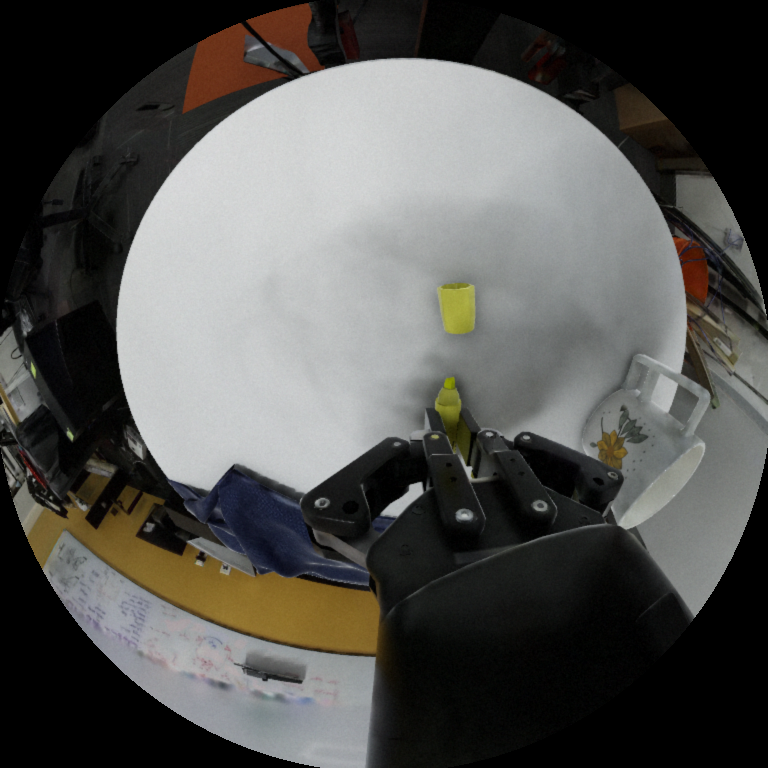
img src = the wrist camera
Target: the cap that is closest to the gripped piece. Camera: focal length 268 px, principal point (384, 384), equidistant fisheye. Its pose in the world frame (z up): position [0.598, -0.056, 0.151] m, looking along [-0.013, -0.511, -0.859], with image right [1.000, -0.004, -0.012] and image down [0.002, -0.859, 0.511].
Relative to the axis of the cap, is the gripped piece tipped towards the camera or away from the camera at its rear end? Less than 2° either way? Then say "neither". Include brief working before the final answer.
Leading end at (450, 376)
30 mm back along its center line: (447, 420)
If it were straight, that would be at (452, 416)
The difference has a component of 5.0 px towards the camera
At about 0.99 px/mm, that's 5.0 / 0.99 = 5.1 mm
Its rear end leans asin(5.1 / 30) = 10° that way, so its leading end points away from the camera
Final answer: Towards
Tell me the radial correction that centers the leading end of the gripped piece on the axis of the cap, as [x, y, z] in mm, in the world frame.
[6.5, 1.2, 0.6]
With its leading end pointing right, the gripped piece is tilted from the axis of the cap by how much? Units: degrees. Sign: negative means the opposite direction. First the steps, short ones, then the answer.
Leading end at (450, 376)
30 mm back along its center line: (447, 420)
If it were straight, that would be at (452, 416)
The difference has a component of 5.3 px left
At about 1.55 px/mm, that's 5.3 / 1.55 = 3.4 mm
Its rear end leans asin(3.4 / 30) = 7° that way, so its leading end points right
Final answer: 7
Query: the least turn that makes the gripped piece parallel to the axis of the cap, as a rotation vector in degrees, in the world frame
[8, 1, 8]
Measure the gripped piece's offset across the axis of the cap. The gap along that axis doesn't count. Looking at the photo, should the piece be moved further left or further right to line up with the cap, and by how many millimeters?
Further right, 6.6 mm
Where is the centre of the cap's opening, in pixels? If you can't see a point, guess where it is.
(459, 328)
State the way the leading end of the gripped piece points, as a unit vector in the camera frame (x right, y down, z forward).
[-0.03, -0.92, -0.38]
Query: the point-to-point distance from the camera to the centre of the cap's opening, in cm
14.7 cm
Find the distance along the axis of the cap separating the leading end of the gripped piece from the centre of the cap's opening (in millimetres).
29.1 mm
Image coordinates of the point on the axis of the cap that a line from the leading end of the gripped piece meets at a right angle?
(461, 375)
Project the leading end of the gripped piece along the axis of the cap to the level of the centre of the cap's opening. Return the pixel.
(447, 329)
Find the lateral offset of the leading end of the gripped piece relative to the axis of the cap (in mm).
6.6 mm
